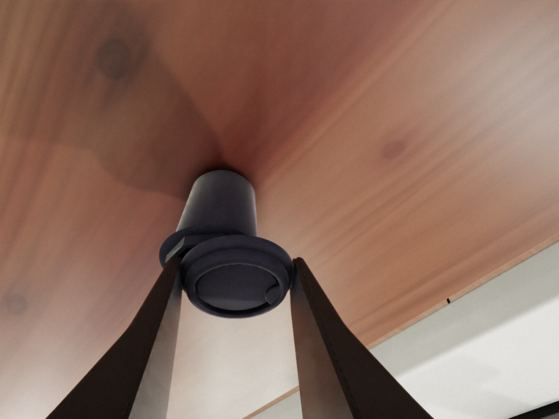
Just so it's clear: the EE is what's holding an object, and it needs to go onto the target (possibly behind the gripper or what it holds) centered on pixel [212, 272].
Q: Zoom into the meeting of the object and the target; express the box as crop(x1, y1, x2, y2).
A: crop(110, 130, 360, 380)
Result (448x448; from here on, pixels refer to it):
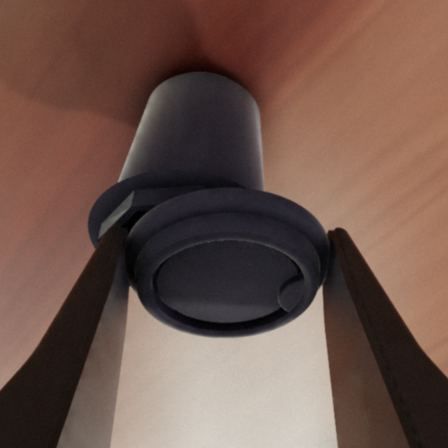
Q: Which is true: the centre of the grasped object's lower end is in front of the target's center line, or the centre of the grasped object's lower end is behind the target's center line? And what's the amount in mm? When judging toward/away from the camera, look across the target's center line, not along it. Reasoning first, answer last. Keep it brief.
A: Leading end at (228, 256), target at (184, 256)
Gap along the axis ≈ 1.7 mm
Pushed straight on, it lands at (229, 248)
Its miss has a component of 12.1 px toward the viewer
Scale that way ≈ 3.45 px/mm
Offset = 12.1 / 3.45 = 3.5 mm
Answer: in front, 3.5 mm
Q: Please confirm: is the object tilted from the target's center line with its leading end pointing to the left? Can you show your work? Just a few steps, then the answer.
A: Leading end at (228, 256)
10 mm back along its center line: (228, 303)
If it were straight, that would be at (224, 303)
The difference has a component of 4.5 px to the right
At about 5.99 px/mm, that's 4.5 / 5.99 = 0.8 mm
Its back end leans asin(0.8 / 10) = 5° that way, so its leading end points to the left
Answer: yes
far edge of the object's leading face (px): (219, 313)
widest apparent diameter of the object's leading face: 206 px
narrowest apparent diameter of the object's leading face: 127 px
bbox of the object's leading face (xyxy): [124, 187, 330, 313]
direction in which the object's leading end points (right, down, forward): [-0.07, -0.69, 0.72]
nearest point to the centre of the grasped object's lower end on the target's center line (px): (183, 263)
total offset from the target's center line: 8.5 mm
